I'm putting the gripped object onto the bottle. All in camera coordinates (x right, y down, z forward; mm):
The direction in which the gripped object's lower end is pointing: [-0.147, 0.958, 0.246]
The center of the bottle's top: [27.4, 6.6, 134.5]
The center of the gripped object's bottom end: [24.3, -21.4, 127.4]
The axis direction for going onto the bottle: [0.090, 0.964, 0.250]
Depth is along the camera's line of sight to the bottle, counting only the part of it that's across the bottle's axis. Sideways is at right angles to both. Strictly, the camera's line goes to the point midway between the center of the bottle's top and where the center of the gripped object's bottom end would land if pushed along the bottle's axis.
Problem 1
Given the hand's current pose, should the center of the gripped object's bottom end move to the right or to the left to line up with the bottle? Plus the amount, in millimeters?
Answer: Right, 0.5 mm
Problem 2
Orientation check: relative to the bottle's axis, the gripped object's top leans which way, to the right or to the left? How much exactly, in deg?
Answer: Right, 13°
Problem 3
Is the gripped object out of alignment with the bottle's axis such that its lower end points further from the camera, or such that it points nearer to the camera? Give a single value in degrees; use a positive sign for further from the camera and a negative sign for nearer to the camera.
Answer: -3
